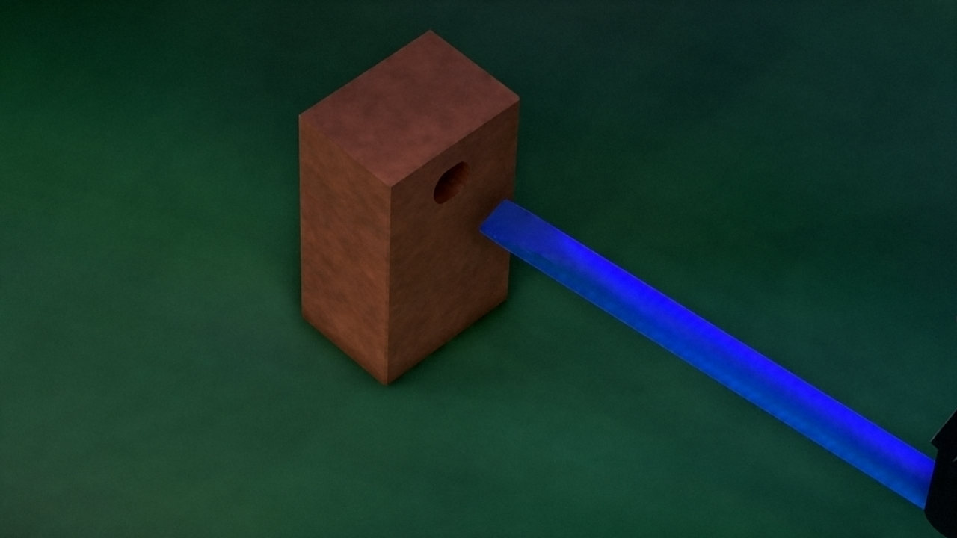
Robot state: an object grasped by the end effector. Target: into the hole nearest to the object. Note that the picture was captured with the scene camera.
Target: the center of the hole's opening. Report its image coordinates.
(451, 182)
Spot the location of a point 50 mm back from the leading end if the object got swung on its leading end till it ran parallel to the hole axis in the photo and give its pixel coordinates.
(683, 363)
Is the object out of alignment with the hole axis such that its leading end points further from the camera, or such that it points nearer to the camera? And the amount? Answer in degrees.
Nearer, 3°
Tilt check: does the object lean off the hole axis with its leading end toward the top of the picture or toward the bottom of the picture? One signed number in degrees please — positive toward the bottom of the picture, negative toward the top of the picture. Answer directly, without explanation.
6
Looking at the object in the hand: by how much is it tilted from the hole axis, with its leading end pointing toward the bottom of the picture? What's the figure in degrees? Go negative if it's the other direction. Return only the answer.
6
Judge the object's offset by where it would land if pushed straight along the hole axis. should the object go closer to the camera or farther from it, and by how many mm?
closer to the camera, 7.6 mm
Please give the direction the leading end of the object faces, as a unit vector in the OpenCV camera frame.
[-0.77, -0.49, 0.40]
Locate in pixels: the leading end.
(491, 214)
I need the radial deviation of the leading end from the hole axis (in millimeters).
7.6 mm
